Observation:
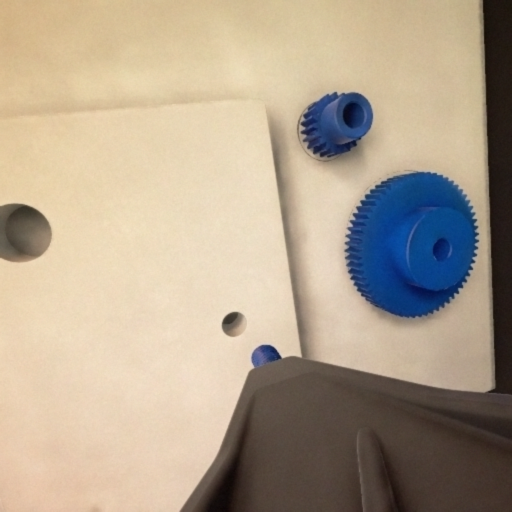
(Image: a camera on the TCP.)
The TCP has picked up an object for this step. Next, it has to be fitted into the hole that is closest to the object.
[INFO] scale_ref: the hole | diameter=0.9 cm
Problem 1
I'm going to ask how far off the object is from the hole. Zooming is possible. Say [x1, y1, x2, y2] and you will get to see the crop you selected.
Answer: [190, 300, 290, 400]
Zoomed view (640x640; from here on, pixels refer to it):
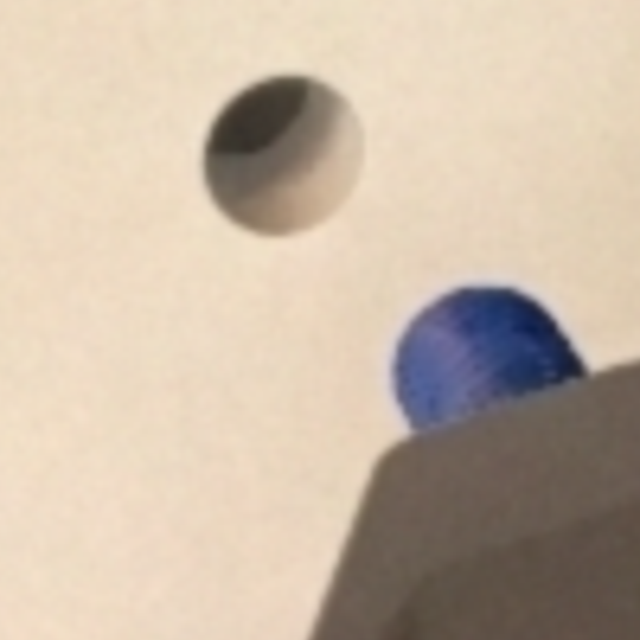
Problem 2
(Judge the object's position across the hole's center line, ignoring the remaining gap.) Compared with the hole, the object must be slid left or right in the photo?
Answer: Left
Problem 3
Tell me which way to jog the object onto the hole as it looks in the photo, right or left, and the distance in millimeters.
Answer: Left, 4.0 millimeters
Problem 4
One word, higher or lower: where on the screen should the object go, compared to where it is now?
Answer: higher
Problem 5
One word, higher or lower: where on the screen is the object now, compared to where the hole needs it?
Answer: lower
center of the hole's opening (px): (286, 157)
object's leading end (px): (476, 361)
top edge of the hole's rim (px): (285, 78)
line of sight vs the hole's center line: 23 deg
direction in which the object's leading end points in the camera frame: [-0.24, -0.15, 0.96]
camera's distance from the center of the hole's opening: 12.0 cm
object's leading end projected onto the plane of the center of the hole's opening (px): (356, 196)
